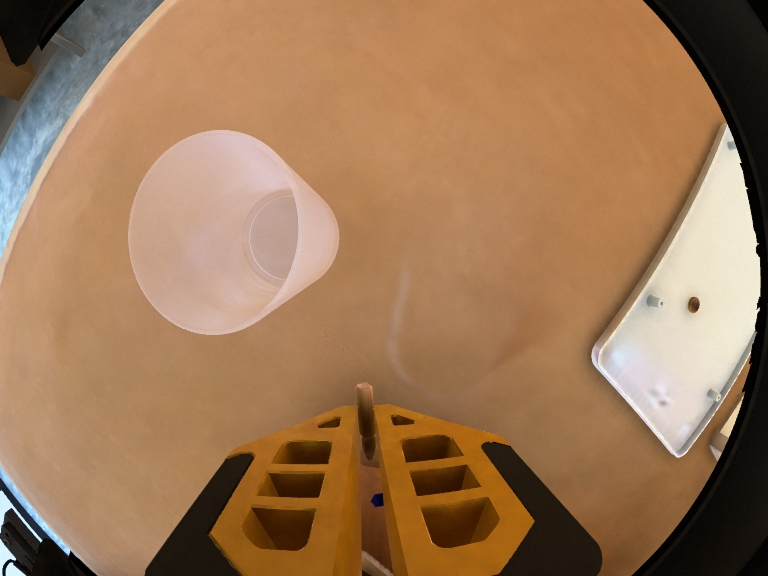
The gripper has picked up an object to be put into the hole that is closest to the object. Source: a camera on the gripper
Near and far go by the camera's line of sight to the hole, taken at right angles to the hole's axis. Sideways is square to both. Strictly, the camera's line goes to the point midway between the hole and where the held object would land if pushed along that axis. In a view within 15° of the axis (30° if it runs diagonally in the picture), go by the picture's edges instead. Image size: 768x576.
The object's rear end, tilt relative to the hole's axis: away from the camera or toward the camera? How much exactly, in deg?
11° away
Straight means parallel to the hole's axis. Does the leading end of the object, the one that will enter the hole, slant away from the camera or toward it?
toward
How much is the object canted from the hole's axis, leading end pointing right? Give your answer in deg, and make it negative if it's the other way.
-13
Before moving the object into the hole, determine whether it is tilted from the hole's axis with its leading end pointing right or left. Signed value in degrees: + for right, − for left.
-13
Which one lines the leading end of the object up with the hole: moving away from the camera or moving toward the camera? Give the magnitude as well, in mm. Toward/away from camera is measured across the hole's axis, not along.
2.5 mm toward
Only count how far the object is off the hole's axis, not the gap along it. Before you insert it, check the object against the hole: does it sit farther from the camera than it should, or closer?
Farther
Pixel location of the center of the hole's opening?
x=379, y=500
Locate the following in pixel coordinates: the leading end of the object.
x=370, y=458
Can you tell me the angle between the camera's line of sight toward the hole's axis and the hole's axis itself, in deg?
30
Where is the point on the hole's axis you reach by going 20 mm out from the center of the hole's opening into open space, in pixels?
x=364, y=469
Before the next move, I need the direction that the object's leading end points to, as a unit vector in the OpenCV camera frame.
[0.05, 0.97, 0.24]
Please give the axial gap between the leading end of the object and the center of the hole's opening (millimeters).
20.7
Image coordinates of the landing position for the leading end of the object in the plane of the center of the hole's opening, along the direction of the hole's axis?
x=384, y=490
